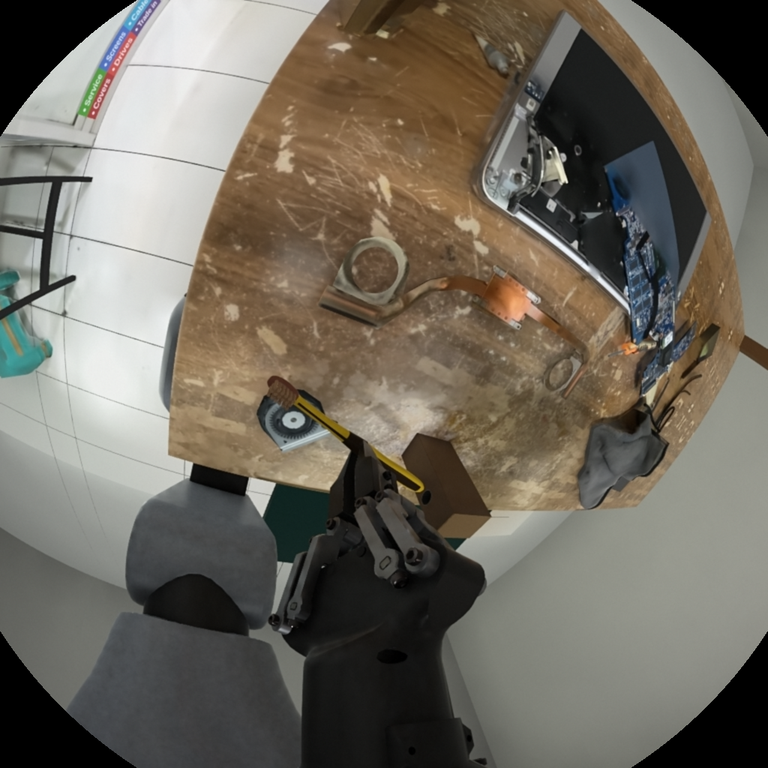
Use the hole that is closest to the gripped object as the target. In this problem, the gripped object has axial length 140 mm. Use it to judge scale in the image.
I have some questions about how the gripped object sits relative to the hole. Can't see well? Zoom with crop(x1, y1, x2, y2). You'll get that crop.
crop(360, 430, 460, 530)
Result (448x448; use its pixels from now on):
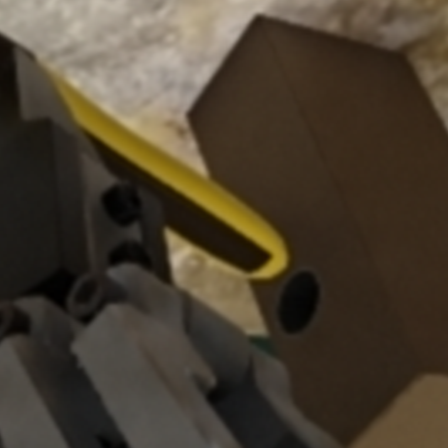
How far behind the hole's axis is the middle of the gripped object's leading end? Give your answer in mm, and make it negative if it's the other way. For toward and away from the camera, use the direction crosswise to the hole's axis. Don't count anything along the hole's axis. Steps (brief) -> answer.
Leading end at (277, 266), hole at (298, 302)
Gap along the axis ≈ 12.0 mm
Pushed straight in, it lands at (332, 275)
Its miss has a component of 28.6 px toward the viewer
Scale that way ≈ 3.38 px/mm
Offset = 28.6 / 3.38 = 8.5 mm
Answer: -8.5
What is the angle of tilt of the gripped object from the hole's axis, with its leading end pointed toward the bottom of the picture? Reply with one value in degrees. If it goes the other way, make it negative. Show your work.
Leading end at (277, 266)
30 mm back along its center line: (163, 190)
If it were straight, that would be at (127, 239)
The difference has a component of 54.5 px toward the top of the picture
At about 6.14 px/mm, that's 54.5 / 6.14 = 8.9 mm
Its back end leans asin(8.9 / 30) = 17° that way, so its leading end points toward the bottom of the picture
Answer: 17
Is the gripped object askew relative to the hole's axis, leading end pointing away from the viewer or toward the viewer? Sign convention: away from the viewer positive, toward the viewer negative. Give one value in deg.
11
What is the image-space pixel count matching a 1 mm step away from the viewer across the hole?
3.3
